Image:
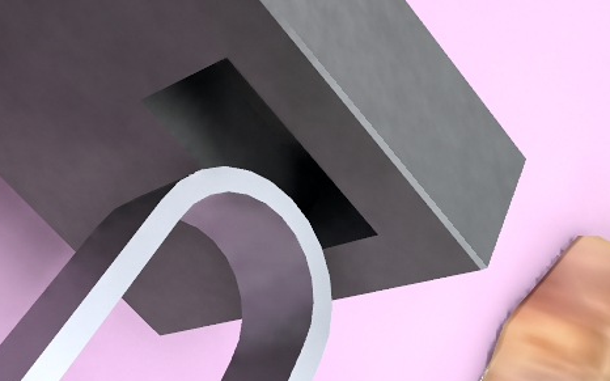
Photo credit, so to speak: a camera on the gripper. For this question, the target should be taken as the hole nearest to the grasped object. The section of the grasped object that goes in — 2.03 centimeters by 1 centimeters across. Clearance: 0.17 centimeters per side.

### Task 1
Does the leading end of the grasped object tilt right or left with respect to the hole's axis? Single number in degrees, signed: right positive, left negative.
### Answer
1
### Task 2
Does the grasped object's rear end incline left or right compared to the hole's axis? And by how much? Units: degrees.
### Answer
1 deg left
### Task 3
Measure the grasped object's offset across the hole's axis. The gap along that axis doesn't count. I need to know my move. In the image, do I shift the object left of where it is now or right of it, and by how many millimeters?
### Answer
Left of it, 2.2 mm
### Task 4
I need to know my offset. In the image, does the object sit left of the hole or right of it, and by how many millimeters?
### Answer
Right of it, 2.2 mm
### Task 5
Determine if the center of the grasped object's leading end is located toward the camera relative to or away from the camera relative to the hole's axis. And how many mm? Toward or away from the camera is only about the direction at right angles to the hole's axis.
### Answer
2.8 mm toward
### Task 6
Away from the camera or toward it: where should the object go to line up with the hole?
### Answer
Away from it
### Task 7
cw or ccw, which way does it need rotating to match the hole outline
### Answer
cw
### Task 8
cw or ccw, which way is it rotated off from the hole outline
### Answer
ccw
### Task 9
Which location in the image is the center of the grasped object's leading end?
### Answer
(256, 212)
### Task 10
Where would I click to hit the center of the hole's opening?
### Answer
(258, 166)
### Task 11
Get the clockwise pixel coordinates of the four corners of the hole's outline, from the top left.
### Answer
(140, 99), (226, 57), (378, 234), (284, 258)
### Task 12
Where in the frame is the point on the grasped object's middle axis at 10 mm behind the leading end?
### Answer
(207, 293)
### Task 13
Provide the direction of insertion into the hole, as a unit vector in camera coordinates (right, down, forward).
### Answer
[0.42, -0.64, 0.64]
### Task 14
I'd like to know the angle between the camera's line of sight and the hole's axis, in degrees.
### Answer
52
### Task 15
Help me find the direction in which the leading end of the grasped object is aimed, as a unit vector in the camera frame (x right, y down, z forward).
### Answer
[0.43, -0.64, 0.63]
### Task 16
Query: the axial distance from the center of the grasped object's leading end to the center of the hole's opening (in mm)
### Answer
6.9
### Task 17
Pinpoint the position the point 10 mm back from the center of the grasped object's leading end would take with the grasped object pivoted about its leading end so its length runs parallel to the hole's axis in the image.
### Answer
(209, 293)
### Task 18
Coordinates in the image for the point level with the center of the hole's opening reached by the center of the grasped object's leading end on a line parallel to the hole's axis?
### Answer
(286, 162)
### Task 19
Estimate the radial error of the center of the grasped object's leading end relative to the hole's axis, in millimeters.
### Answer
3.5
